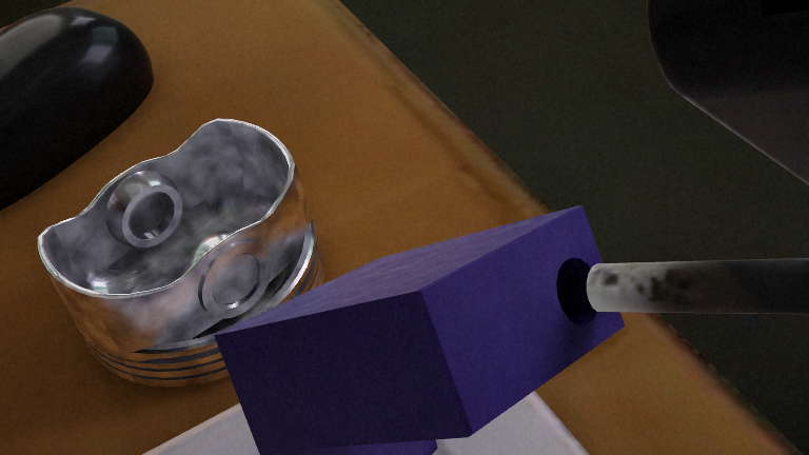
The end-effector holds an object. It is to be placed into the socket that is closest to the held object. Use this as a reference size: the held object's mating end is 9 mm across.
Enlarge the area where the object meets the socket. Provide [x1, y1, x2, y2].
[490, 165, 780, 455]
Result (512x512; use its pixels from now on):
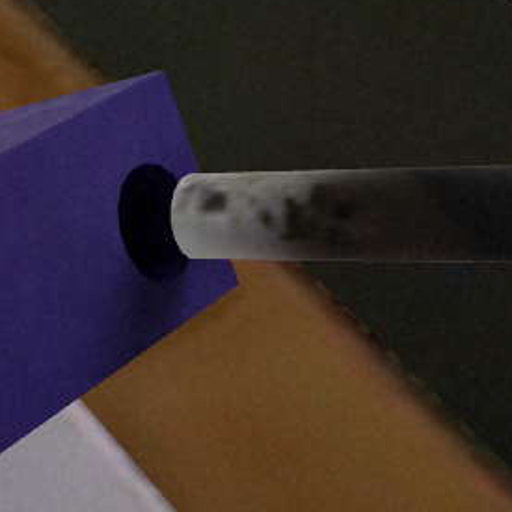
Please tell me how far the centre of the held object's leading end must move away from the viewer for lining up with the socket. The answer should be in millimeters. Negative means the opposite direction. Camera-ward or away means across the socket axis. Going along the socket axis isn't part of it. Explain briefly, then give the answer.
Leading end at [192, 216], socket at [156, 222]
Gap along the axis ≈ 2.9 mm
Pushed straight in, it lands at [170, 220]
Its miss has a component of 14.0 px away from the viewer
Scale that way ≈ 5.75 px/mm
Offset = 14.0 / 5.75 = 2.4 mm
Answer: -2.4
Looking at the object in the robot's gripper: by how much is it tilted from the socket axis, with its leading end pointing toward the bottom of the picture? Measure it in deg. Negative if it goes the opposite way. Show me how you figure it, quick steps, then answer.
Leading end at [192, 216]
30 mm back along its center line: [462, 213]
If it were straight, that would be at [452, 167]
The difference has a component of 47.4 px toward the bottom of the picture
At about 10.77 px/mm, that's 47.4 / 10.77 = 4.4 mm
Its tail end leans asin(4.4 / 30) = 8° that way, so its leading end points toward the top of the picture
Answer: -8
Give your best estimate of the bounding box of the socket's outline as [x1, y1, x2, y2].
[117, 163, 194, 282]
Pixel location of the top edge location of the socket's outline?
[144, 162]
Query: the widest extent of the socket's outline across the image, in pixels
120 px
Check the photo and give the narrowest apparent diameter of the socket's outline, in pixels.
73 px
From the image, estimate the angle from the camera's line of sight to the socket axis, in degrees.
53 deg
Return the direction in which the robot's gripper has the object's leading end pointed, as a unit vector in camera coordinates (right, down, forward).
[-0.71, 0.05, 0.70]
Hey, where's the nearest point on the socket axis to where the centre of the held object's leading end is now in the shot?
[178, 218]
